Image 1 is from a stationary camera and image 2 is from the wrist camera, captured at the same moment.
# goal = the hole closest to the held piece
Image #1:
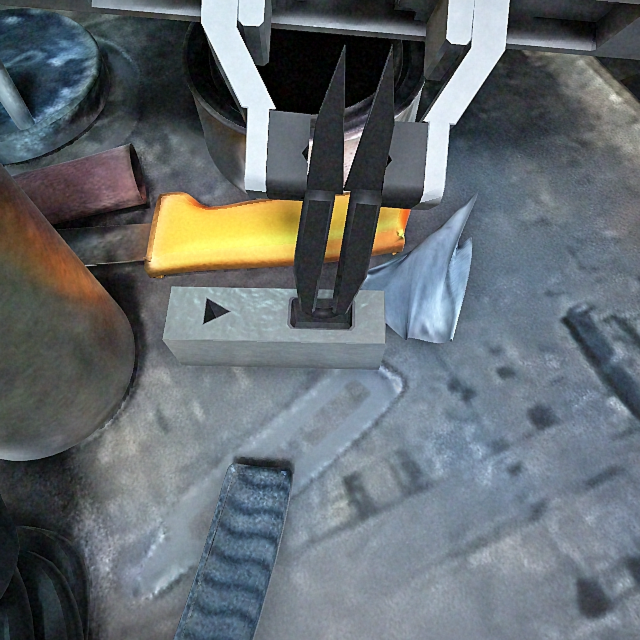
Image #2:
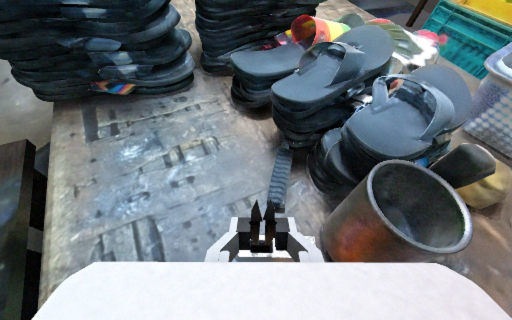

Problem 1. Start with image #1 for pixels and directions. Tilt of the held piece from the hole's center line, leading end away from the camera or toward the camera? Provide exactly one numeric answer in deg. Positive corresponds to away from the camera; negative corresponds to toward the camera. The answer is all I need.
0

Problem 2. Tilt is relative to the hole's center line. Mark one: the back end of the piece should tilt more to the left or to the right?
left

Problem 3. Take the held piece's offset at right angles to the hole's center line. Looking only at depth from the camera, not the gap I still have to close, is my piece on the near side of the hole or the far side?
It's on the near side.
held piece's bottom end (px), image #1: (321, 315)
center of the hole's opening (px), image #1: (321, 313)
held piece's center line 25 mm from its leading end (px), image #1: (327, 281)
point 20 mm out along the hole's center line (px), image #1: (320, 287)
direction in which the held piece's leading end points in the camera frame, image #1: [-0.07, 0.42, 0.90]
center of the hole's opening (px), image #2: (261, 246)
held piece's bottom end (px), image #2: (261, 243)
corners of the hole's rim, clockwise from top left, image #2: (250, 240), (272, 240), (272, 252), (250, 252)
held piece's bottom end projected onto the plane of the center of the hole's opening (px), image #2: (261, 244)
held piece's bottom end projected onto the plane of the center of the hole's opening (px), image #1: (321, 319)
